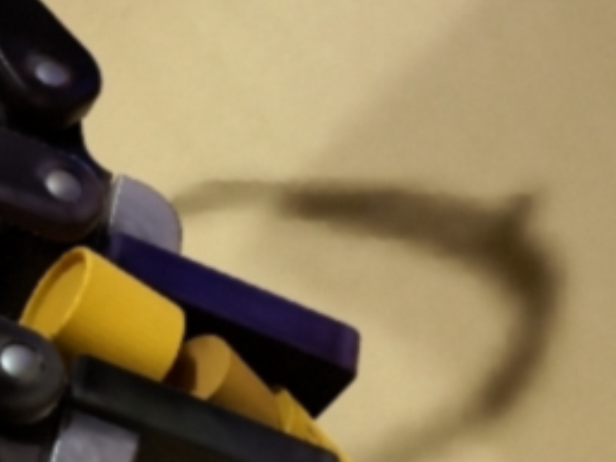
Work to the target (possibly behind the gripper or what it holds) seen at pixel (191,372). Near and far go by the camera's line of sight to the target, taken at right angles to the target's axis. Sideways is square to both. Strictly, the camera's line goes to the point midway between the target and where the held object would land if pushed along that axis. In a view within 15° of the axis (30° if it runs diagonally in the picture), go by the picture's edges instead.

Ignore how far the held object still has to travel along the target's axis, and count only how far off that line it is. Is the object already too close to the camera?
No
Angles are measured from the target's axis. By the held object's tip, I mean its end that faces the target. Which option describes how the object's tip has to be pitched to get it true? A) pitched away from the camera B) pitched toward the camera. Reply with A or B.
A
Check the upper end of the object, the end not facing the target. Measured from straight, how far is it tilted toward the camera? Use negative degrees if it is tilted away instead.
-14.0°
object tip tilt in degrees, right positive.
12.5
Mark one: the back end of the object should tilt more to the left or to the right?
right
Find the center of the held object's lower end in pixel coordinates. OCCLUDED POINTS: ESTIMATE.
[148, 359]
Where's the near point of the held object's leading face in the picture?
[164, 380]
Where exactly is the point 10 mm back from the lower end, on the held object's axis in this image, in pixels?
[85, 320]
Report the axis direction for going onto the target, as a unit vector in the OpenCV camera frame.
[0.55, 0.50, 0.67]
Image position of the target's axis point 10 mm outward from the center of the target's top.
[148, 328]
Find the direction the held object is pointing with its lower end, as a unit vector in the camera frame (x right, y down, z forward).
[0.78, 0.44, 0.44]
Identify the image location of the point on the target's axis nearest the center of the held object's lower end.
[171, 351]
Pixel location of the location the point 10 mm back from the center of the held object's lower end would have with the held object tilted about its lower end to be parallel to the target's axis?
[103, 313]
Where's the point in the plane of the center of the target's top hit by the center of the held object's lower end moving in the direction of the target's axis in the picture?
[169, 379]
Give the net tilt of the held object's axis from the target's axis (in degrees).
18.7
